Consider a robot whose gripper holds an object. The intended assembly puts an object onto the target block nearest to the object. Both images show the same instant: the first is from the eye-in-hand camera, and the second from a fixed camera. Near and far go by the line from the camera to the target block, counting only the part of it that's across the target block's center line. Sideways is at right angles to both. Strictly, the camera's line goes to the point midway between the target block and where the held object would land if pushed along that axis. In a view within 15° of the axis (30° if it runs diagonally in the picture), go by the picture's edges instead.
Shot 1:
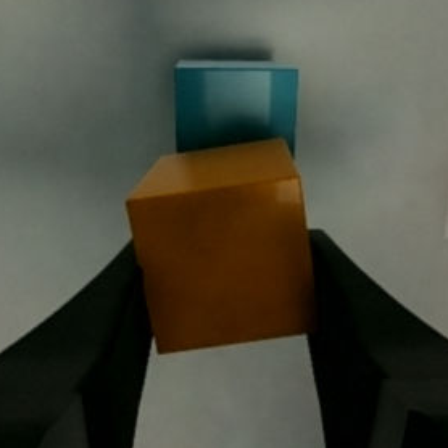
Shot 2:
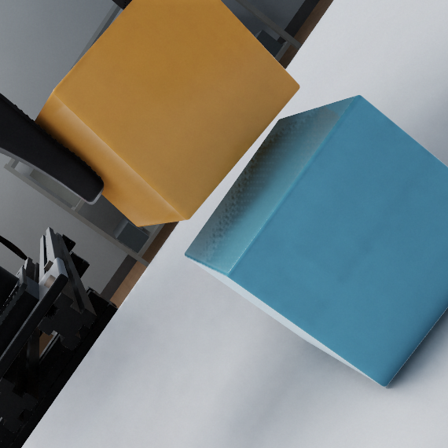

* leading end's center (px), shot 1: (231, 204)
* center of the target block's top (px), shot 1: (237, 129)
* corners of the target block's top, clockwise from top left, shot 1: (173, 67), (299, 68), (294, 185), (175, 188)
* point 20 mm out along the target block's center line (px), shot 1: (244, 145)
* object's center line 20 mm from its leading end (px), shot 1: (229, 231)
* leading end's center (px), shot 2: (211, 165)
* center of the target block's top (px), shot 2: (256, 186)
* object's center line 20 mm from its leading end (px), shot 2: (154, 108)
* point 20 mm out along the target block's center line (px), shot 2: (181, 130)
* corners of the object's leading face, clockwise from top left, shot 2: (228, 122), (304, 85), (189, 221), (137, 228)
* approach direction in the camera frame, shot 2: [0.82, 0.55, 0.16]
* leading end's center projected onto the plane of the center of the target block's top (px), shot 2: (229, 178)
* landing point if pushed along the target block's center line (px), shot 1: (229, 197)

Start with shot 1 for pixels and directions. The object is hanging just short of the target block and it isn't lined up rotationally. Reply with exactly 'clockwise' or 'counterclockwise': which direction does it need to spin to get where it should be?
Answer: clockwise

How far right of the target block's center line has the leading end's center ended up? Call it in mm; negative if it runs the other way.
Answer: -9.4

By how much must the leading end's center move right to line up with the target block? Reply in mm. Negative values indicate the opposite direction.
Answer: 9.4

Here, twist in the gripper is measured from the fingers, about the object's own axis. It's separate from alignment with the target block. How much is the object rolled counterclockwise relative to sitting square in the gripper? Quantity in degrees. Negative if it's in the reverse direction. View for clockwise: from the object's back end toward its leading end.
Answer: 9.9

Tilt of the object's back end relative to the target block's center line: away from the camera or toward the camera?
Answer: toward

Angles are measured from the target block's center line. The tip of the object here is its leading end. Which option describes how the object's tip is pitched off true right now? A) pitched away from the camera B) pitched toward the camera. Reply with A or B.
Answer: A

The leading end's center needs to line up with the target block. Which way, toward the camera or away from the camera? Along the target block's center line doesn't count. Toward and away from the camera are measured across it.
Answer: toward

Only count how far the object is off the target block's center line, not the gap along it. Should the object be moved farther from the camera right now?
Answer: No
